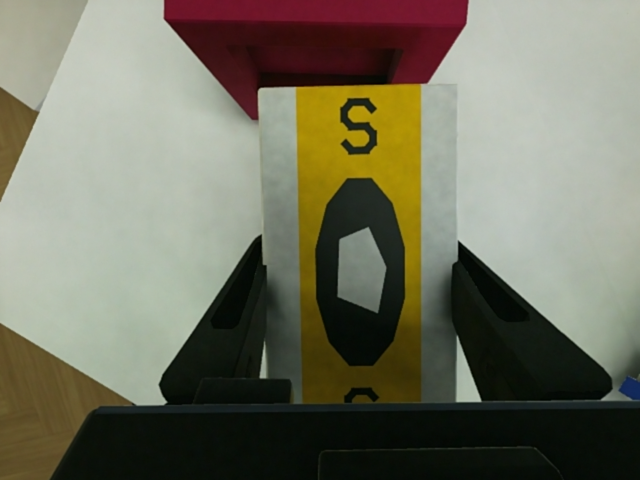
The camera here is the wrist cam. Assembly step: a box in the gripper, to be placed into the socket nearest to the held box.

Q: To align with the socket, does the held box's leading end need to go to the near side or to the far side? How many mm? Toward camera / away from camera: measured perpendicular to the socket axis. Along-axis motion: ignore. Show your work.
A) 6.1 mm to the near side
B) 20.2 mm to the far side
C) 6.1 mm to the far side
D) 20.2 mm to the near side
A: Leading end at (351, 110), socket at (317, 76)
Gap along the axis ≈ 22.2 mm
Pushed straight in, it lands at (355, 53)
Its miss has a component of 24.5 px to the near side
Scale that way ≈ 1.21 px/mm
Offset = 24.5 / 1.21 = 20.2 mm
Answer: B
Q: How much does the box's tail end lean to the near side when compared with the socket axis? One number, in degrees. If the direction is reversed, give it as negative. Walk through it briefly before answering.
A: If it were straight, the box would be seen about 70° from end-on
It's seen about 69° from end-on
Its tail end leans 70 - 69 = 1° to the near side, so its leading end points to the far side
Answer: 1
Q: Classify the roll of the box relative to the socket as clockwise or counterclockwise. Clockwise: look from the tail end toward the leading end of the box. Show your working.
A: Across its leading end, its midline runs from (269, 112) to (434, 108)
Matched to the socket, that would run from (270, 113) to (436, 106)
So it's rolled about 3° clockwise
Answer: Clockwise
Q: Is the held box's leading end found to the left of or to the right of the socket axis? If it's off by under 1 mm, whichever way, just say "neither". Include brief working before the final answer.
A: Leading end at (351, 110), socket at (317, 76)
Gap along the axis ≈ 22.2 mm
Pushed straight in, it lands at (355, 53)
Its miss has a component of 36.7 px right
Scale that way ≈ 2.27 px/mm
Offset = 36.7 / 2.27 = 16.2 mm
Answer: Right
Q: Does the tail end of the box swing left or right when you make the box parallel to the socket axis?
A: Left
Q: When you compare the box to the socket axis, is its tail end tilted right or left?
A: Right
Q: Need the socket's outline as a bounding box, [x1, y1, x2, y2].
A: [224, 44, 404, 100]
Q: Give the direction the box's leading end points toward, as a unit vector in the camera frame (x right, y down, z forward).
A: [-0.02, -1.00, -0.05]
